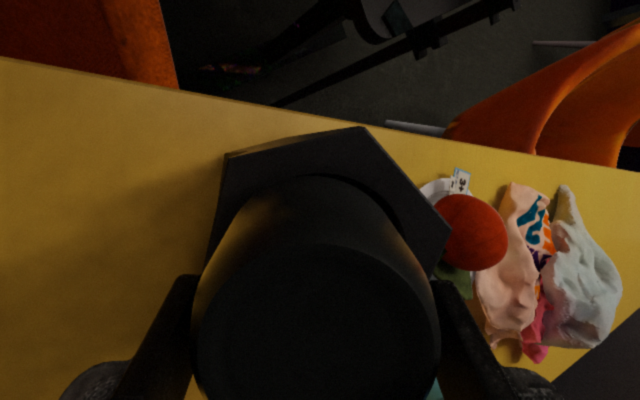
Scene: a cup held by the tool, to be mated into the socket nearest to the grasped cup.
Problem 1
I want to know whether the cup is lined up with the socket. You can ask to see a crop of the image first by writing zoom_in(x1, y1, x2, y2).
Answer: zoom_in(150, 40, 510, 400)
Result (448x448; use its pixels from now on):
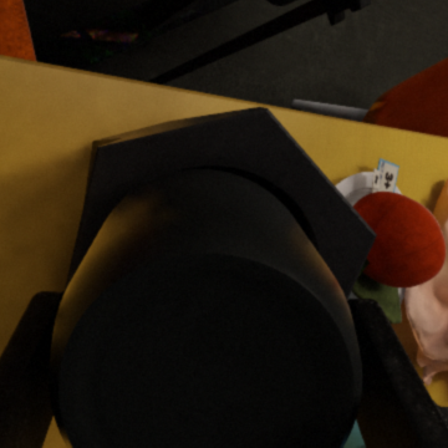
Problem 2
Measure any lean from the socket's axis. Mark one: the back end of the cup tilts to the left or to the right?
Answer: right
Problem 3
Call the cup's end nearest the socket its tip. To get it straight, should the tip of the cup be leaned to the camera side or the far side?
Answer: Lean it 9° to the camera side.
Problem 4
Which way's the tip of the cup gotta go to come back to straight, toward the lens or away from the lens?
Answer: Toward
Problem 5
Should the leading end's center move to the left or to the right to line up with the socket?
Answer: Right
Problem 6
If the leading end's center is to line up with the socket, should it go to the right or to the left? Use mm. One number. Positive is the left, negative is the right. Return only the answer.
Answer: -4.0
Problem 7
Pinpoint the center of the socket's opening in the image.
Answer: (213, 266)
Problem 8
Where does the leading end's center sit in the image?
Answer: (202, 276)
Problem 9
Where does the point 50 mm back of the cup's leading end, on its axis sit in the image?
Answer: (203, 342)
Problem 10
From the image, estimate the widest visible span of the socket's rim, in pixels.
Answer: 210 px
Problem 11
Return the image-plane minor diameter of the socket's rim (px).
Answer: 187 px
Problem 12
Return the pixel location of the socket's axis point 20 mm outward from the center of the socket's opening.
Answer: (211, 291)
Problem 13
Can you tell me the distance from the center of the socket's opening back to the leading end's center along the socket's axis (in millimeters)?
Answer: 8.8 mm
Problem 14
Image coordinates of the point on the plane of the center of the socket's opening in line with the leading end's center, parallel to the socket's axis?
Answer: (203, 266)
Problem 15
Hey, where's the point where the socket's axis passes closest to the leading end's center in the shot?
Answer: (212, 276)
